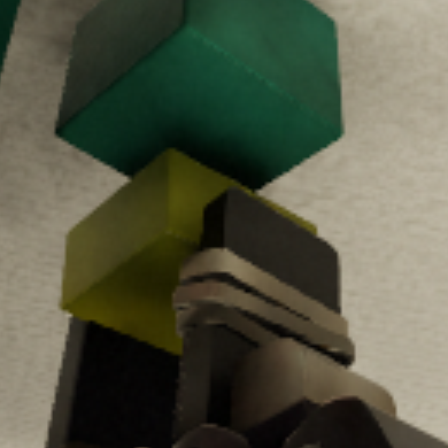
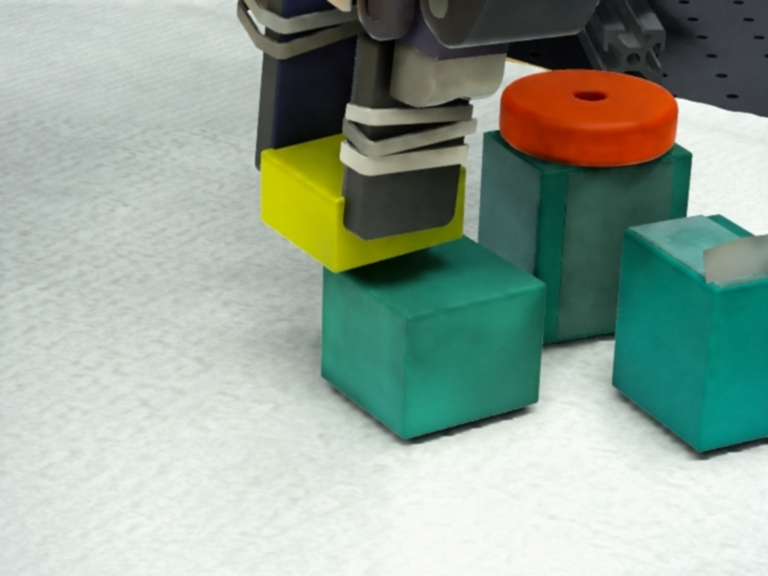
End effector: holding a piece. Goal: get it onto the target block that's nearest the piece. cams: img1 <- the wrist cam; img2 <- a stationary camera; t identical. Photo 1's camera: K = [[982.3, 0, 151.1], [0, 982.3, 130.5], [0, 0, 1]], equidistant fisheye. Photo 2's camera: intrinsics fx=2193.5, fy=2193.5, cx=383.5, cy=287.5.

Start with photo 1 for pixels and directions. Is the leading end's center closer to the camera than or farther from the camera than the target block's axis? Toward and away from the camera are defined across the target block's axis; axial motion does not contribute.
farther
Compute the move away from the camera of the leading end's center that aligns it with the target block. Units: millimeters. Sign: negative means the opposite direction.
-15
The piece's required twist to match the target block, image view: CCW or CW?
CW
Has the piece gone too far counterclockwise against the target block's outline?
Yes
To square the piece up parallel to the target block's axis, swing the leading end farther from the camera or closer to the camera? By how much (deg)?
1 degree closer
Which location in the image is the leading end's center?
[191, 227]
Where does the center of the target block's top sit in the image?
[197, 136]
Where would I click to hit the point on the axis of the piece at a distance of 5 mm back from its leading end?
[191, 254]
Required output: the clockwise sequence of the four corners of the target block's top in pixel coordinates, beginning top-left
[50, 136], [184, 25], [347, 137], [207, 226]
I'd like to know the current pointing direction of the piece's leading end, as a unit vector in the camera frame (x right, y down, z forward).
[0.03, -0.74, 0.68]
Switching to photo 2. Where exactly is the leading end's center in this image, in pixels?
[361, 230]
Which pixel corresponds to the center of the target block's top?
[433, 270]
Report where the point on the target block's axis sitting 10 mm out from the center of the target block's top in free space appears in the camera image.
[435, 221]
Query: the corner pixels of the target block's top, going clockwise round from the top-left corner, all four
[320, 257], [457, 228], [549, 283], [408, 316]
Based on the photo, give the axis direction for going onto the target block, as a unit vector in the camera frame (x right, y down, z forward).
[-0.03, 0.91, 0.40]
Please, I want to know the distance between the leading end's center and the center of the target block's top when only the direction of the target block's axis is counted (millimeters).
6
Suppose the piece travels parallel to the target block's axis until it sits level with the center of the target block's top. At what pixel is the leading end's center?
[360, 258]
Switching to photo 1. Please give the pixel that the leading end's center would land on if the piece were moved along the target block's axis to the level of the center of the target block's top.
[193, 198]
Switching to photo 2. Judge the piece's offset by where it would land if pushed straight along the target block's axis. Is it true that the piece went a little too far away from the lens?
Yes
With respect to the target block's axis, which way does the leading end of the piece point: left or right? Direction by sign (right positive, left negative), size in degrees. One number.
0
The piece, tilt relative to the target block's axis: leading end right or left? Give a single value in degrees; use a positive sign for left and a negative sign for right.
0
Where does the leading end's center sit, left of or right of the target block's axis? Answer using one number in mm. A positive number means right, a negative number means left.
-14
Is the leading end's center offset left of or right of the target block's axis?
left
